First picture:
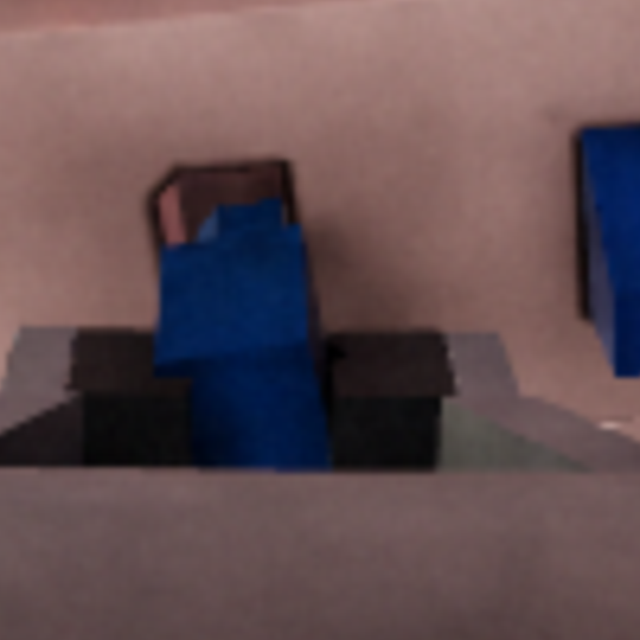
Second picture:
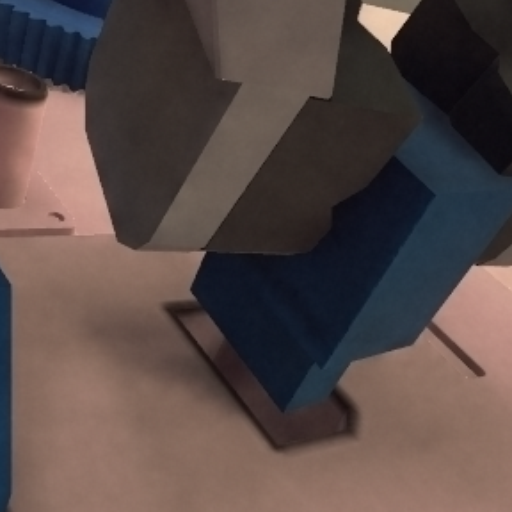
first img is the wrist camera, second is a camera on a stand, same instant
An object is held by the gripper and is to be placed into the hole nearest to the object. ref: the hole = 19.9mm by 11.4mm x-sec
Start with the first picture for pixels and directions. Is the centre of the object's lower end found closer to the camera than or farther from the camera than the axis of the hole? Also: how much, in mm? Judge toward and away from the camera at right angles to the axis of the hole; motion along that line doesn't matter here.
closer, 0.5 mm
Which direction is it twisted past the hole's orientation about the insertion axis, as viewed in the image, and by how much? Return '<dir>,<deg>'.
counterclockwise,3
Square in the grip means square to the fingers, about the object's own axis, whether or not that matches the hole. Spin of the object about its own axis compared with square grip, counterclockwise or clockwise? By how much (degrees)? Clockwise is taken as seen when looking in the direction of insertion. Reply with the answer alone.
counterclockwise, 11°
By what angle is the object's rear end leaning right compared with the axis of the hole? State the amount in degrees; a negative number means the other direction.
1
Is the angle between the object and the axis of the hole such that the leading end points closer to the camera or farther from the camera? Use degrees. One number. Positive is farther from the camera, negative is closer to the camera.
6
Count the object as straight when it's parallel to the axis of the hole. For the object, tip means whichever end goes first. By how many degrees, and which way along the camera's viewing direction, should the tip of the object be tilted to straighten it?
6° toward the camera
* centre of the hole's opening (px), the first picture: [230, 262]
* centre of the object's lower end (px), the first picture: [254, 282]
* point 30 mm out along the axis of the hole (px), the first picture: [226, 487]
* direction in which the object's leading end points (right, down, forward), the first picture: [-0.05, -0.50, 0.86]
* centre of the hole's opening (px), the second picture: [266, 365]
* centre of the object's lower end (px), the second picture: [263, 341]
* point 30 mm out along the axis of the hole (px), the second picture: [401, 88]
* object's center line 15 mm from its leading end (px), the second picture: [332, 221]
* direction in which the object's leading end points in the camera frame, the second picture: [-0.35, 0.67, 0.66]
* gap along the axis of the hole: 3.6 mm
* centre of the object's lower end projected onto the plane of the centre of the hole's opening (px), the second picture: [250, 368]
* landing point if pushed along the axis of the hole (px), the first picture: [254, 258]
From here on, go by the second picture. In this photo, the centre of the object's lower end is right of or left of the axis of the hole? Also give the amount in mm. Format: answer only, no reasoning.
left, 1.3 mm
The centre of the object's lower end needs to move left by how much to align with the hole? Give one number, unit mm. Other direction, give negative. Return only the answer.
-1.3
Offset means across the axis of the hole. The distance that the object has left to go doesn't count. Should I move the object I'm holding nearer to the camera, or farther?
I should move it farther.
